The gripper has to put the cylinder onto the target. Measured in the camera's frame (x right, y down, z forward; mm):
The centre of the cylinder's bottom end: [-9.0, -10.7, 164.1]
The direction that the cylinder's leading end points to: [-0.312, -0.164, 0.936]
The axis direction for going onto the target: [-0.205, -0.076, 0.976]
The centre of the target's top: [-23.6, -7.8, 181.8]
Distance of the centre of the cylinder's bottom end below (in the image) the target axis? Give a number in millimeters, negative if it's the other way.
-4.2
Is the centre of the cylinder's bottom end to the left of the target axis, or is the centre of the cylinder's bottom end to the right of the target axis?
Right
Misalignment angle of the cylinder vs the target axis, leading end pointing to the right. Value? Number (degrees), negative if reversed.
-6
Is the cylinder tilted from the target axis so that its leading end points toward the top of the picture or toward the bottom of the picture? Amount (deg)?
5° up
